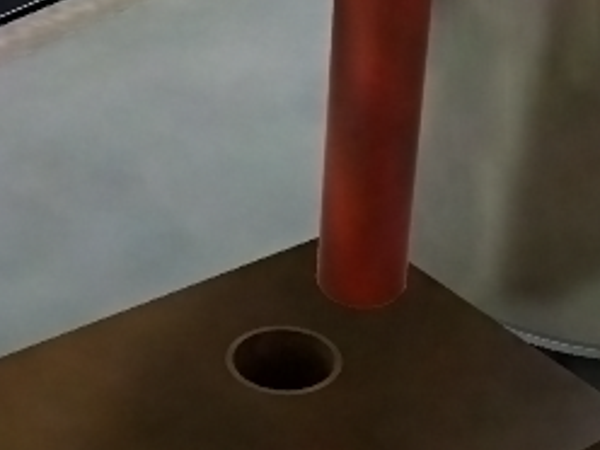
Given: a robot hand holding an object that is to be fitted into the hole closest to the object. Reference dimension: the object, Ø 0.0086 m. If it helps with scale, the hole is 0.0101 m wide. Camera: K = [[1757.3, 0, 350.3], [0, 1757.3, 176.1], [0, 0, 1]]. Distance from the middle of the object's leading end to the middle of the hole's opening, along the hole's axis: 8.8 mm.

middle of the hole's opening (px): (284, 359)
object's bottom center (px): (360, 283)
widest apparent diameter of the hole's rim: 103 px
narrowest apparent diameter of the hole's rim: 61 px
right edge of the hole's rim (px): (335, 362)
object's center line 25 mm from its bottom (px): (378, 51)
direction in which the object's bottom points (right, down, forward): [-0.06, 0.85, 0.52]
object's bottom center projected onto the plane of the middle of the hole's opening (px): (355, 358)

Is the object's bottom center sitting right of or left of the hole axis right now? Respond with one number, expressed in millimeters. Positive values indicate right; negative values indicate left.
6.9

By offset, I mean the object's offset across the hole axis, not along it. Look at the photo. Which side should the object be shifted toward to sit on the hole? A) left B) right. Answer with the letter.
A

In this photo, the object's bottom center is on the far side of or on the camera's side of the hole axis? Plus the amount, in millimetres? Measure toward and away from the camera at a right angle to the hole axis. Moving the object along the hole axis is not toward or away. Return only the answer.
far side, 0.9 mm

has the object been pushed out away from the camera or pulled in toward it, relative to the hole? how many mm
pushed out away from the camera, 0.9 mm

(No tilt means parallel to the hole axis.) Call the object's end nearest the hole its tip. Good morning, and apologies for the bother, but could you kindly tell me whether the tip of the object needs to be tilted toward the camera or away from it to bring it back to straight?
Toward

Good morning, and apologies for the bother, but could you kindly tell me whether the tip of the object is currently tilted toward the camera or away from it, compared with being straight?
Away
